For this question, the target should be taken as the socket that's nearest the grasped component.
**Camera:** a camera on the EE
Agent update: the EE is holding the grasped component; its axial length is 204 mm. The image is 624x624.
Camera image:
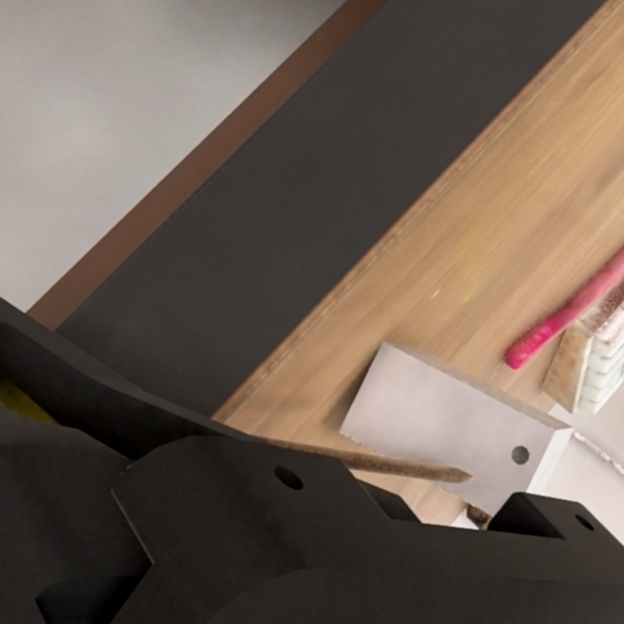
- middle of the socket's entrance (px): x=520, y=455
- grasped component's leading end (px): x=471, y=478
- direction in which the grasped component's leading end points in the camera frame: [0.52, 0.24, 0.82]
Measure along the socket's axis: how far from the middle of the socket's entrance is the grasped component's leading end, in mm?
Hard to tell from nearly end-on: probably 0 to 29 mm. A side view would help.
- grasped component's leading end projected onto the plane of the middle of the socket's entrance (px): x=488, y=472
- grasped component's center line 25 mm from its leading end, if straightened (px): x=449, y=484
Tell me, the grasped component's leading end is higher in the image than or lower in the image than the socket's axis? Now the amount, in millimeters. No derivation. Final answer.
5 mm lower
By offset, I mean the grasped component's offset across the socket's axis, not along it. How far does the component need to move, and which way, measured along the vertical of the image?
5 mm toward the top
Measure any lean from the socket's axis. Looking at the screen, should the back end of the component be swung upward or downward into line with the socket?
downward
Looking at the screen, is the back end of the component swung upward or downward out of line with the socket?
upward
